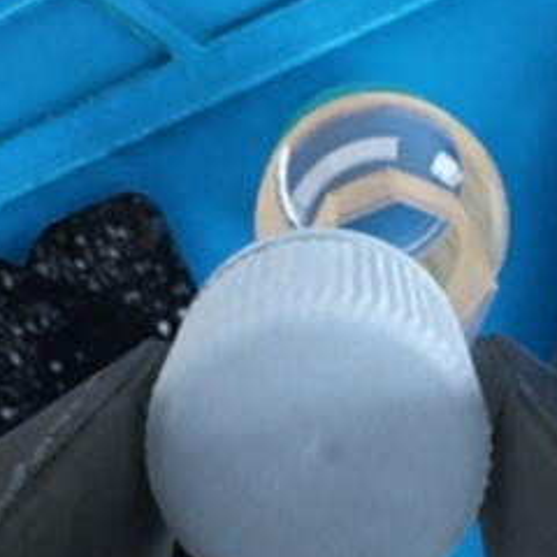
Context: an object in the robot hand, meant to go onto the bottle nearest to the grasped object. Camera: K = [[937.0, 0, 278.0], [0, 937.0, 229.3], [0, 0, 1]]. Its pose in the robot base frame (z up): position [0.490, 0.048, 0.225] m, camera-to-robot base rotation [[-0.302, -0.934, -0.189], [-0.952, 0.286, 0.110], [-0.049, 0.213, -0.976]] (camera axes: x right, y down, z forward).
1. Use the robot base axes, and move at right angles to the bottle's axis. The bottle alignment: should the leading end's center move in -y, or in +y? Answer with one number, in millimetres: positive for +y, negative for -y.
-10.6

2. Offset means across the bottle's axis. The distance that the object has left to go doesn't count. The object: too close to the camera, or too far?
Too far

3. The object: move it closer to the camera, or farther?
Closer

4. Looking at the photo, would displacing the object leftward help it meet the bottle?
No

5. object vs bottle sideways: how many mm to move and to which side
10.5 mm, right

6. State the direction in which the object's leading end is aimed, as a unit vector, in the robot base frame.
[0.02, -0.02, -1.00]

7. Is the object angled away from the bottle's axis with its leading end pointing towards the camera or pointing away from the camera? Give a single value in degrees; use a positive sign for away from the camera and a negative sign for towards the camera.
-1

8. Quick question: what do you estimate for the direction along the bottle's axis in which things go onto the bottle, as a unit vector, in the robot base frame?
[0.00, 0.00, -1.00]

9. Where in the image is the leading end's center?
(320, 364)

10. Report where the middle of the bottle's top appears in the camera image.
(398, 287)

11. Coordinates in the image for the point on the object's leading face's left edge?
(182, 379)

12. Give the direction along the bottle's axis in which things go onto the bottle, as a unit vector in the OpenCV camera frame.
[0.05, -0.21, 0.98]

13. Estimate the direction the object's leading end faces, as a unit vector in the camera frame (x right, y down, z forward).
[0.06, -0.24, 0.97]

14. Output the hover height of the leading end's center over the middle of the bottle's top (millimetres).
22.9

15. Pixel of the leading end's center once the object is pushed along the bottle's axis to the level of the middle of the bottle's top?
(321, 305)
